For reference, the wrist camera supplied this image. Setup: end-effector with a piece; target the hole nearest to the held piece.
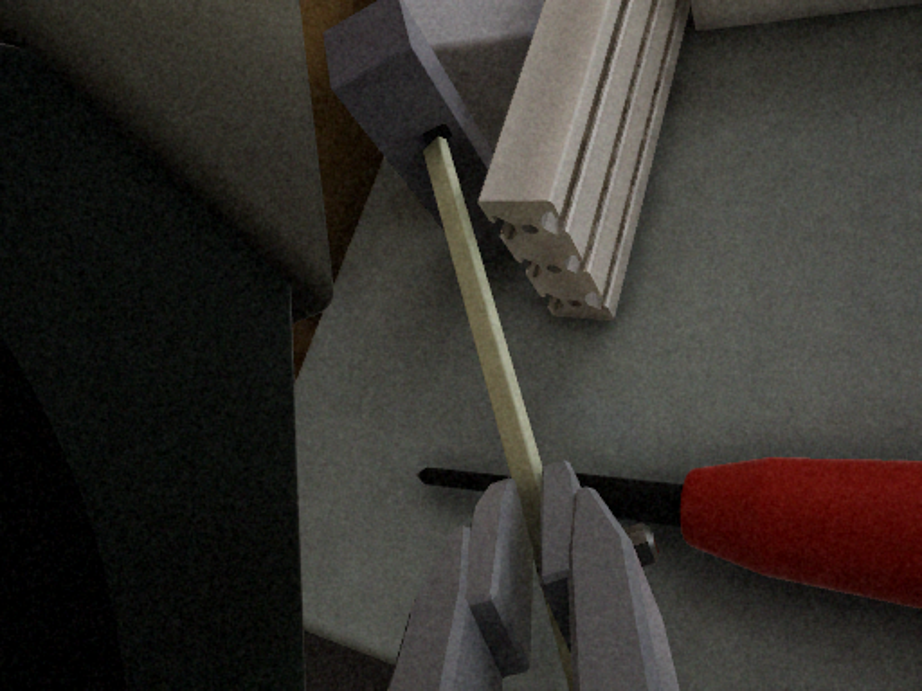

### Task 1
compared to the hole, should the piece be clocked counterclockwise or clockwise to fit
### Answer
clockwise

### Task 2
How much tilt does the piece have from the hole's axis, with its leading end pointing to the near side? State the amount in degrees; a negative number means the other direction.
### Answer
6

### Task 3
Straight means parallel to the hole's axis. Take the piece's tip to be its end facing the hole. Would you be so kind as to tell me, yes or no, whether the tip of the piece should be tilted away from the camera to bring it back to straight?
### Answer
Yes

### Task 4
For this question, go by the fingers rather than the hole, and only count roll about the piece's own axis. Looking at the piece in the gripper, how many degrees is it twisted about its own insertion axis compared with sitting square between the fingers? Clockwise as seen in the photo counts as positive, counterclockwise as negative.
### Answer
-27°

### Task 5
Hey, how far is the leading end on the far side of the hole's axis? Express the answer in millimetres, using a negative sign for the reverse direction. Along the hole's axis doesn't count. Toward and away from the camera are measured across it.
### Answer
0.9

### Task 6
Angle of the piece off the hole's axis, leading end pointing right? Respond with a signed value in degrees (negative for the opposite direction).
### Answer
-1
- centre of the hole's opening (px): (434, 137)
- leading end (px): (434, 144)
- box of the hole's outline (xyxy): [415, 122, 453, 151]
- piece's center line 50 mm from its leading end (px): (472, 278)
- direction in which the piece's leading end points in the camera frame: [-0.23, -0.87, 0.44]
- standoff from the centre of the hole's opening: 2.3 mm
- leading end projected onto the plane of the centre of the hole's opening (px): (433, 139)
